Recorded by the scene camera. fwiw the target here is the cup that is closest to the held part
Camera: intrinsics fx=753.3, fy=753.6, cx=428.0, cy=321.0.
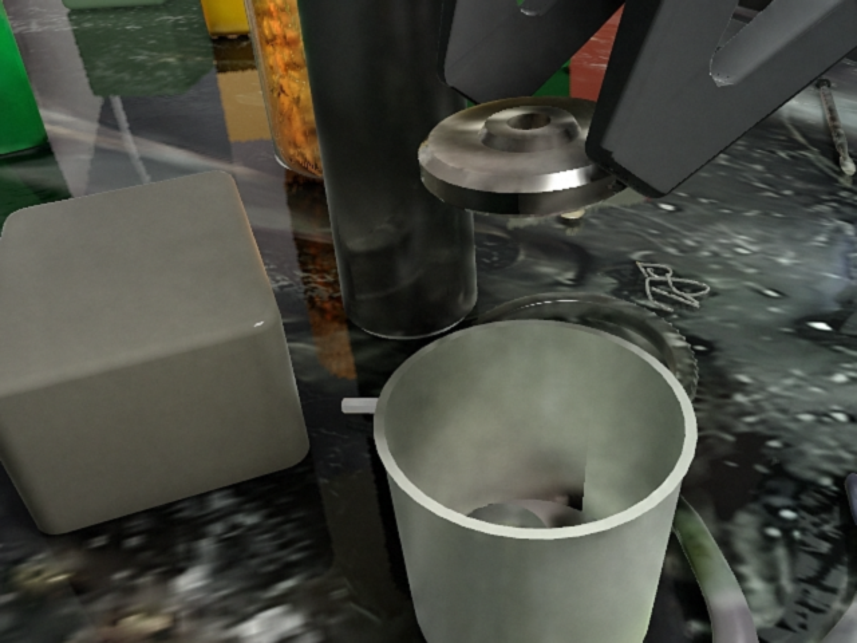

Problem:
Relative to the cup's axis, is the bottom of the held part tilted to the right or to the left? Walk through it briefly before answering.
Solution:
Bottom at [530, 168]
10 mm back along its center line: [528, 99]
If it were straight, that would be at [530, 99]
The difference has a component of 2.3 px to the left
At about 7.54 px/mm, that's 2.3 / 7.54 = 0.3 mm
Its top leans asin(0.3 / 10) = 2° that way, so its bottom points to the right
Answer: Right
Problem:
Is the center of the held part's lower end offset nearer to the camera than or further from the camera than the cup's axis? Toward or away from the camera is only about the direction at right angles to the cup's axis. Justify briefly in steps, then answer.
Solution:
Bottom at [530, 168], cup at [530, 410]
Gap along the axis ≈ 52.5 mm
Pushed straight in, it lands at [528, 438]
Its miss has a component of 28.2 px nearer to the camera
Scale that way ≈ 3.71 px/mm
Offset = 28.2 / 3.71 = 7.6 mm
Answer: Nearer
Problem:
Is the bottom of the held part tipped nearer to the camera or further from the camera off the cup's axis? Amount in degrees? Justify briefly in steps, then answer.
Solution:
If it were straight, the held part would be seen about 66° from end-on
It's seen about 65° from end-on
Its top leans 66 - 65 = 1° nearer to the camera, so its bottom points further from the camera
Answer: 1 degree further
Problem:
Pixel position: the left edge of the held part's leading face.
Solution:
[422, 174]
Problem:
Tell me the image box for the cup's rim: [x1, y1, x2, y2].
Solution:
[384, 324, 684, 528]
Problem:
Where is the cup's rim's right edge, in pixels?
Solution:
[684, 413]
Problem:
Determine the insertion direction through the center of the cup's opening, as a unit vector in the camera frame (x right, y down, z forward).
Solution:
[0.07, 0.82, 0.57]
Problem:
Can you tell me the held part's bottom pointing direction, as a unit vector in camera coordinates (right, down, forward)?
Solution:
[0.10, 0.81, 0.58]
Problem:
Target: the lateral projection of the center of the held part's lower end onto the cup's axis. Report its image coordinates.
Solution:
[532, 147]
